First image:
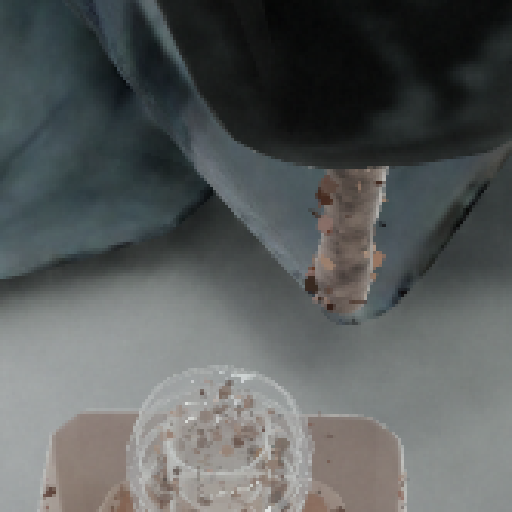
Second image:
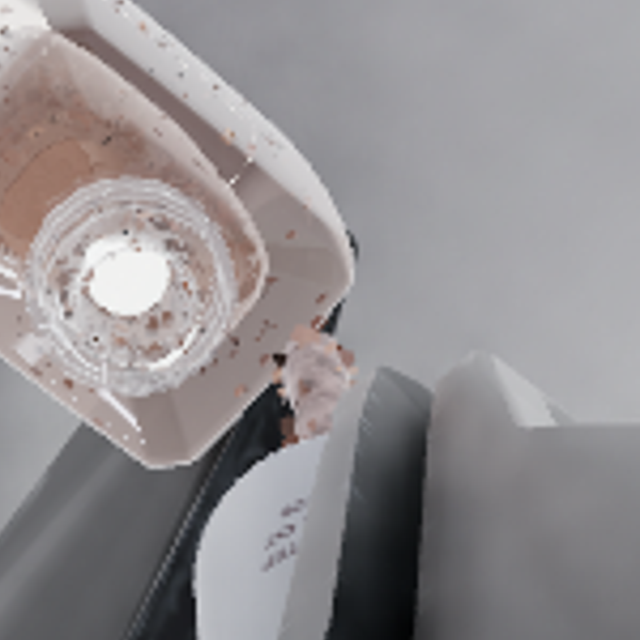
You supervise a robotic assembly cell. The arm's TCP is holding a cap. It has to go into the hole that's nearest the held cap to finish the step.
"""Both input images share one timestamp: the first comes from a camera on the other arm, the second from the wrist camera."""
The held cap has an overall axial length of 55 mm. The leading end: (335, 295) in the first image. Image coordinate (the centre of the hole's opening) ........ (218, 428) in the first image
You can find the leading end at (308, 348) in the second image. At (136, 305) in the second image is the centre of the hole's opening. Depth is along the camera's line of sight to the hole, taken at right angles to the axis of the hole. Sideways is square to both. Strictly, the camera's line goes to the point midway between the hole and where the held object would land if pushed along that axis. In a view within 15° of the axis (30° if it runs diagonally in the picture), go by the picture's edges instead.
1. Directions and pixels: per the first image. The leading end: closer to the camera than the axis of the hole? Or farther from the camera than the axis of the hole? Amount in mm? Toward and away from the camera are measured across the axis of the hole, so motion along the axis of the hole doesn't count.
5.2 mm farther

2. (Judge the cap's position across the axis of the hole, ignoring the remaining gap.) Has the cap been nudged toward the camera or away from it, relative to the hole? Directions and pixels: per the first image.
Away from it

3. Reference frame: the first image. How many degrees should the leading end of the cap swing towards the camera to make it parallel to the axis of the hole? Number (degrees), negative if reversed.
+8

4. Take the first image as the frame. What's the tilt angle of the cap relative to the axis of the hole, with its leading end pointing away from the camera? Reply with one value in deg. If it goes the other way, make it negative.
+8
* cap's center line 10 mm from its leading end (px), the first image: (346, 200)
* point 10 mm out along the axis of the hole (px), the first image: (217, 328)
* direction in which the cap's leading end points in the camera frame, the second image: [-0.19, -0.36, 0.92]
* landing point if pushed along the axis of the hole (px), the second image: (287, 312)
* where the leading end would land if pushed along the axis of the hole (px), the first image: (329, 367)

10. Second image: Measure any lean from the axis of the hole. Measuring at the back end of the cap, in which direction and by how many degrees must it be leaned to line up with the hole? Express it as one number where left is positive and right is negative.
-7°

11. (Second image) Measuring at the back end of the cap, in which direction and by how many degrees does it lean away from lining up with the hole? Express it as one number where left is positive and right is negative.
+7°
